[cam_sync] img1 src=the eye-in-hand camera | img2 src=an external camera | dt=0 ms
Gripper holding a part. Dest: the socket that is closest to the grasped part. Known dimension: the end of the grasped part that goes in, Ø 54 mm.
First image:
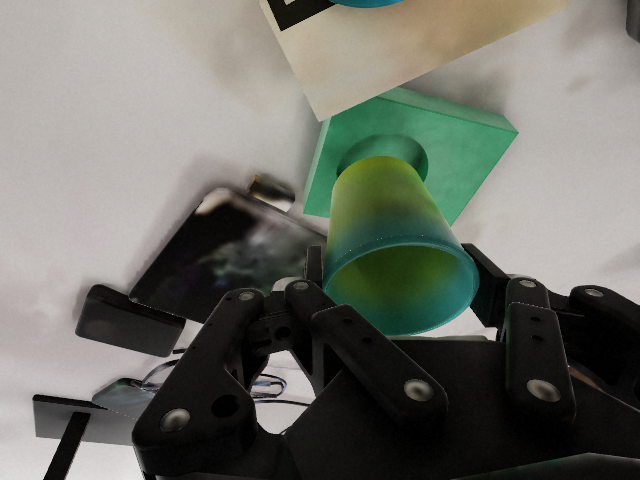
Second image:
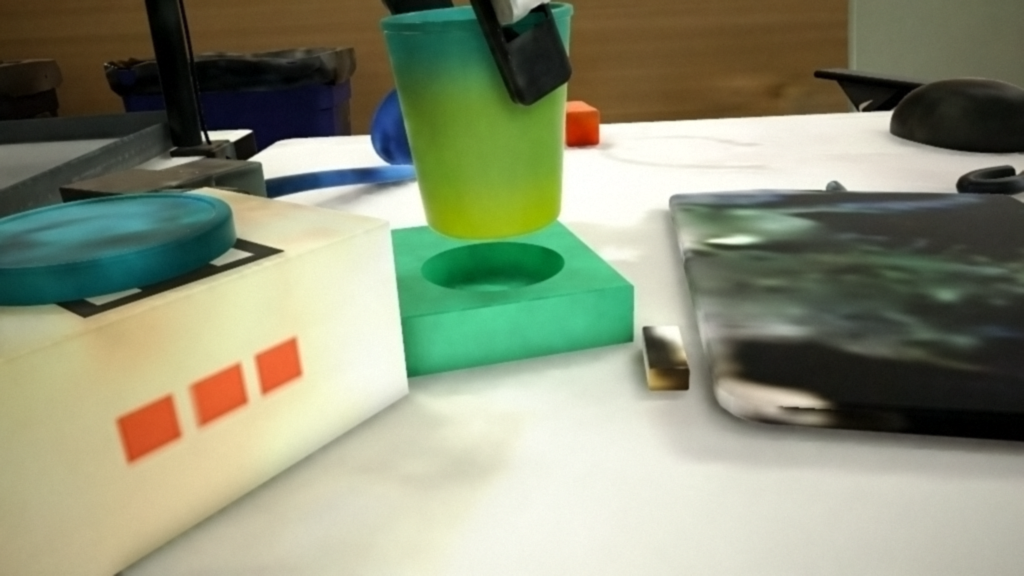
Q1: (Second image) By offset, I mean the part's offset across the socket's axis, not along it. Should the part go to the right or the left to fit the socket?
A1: It should go to the left.

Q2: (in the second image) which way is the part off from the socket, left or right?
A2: right

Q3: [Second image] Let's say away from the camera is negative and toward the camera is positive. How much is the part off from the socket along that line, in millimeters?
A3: +7.0 mm

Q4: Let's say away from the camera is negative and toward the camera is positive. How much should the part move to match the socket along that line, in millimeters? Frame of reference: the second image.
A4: -7.0 mm

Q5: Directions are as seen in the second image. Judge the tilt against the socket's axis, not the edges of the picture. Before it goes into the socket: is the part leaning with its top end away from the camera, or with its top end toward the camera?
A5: toward

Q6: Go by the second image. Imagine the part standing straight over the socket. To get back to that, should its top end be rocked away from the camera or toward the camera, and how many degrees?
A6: Away from the camera, 2 degrees.

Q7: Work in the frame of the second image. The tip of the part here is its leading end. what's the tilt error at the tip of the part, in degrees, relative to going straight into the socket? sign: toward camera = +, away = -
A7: -2°
